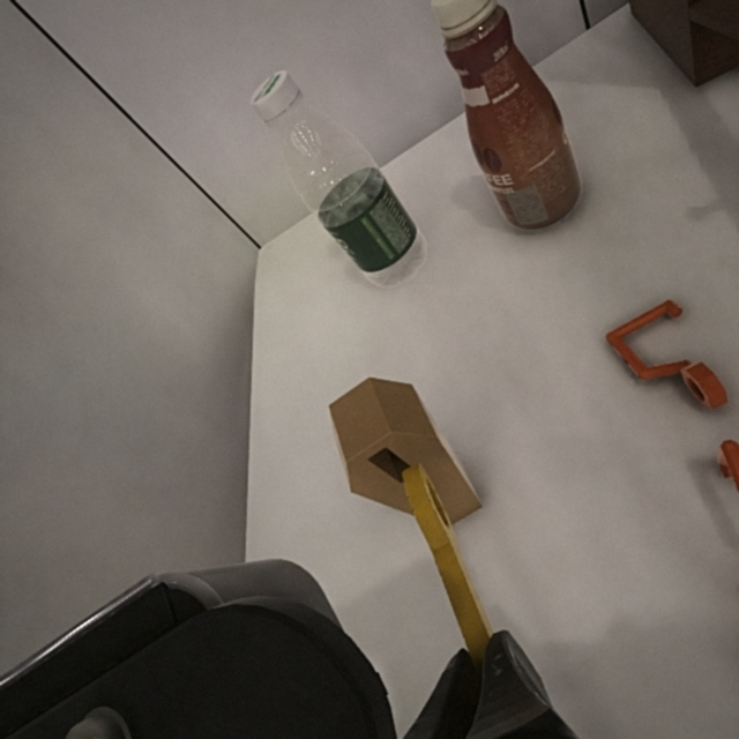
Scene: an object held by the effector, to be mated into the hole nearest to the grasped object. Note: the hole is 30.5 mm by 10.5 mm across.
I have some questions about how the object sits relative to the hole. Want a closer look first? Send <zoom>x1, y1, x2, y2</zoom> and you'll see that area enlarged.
<zoom>190, 380, 530, 720</zoom>
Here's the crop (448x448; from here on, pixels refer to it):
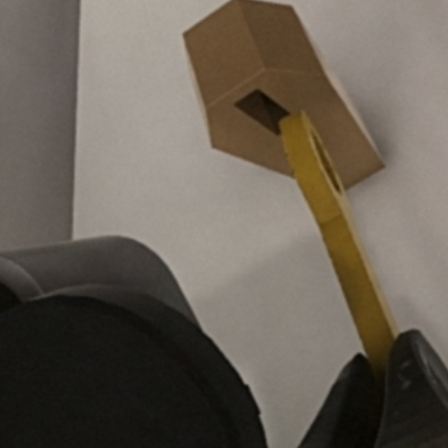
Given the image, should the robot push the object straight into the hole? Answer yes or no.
No. Tilt the object's back end 3 degrees away from the viewer, pivoting on its leading end. Turn it 9 degrees anticlockwise, as seen from its back end. Move the object 0.0079 m to the left and 0.0071 m away from the viewer. Then push it straight in.
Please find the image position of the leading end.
(294, 118)
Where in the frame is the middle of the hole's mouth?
(267, 113)
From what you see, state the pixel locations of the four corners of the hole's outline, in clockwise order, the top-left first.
(232, 104), (257, 88), (300, 121), (277, 135)
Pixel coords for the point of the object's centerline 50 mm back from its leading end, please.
(349, 257)
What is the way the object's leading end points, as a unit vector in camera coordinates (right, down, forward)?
[-0.24, -0.64, 0.73]
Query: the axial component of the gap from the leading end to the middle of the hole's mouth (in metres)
0.0106 m
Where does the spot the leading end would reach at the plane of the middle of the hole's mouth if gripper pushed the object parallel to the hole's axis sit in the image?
(284, 94)
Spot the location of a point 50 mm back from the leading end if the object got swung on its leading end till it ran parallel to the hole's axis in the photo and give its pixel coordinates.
(354, 259)
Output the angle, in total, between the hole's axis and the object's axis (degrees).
3 degrees
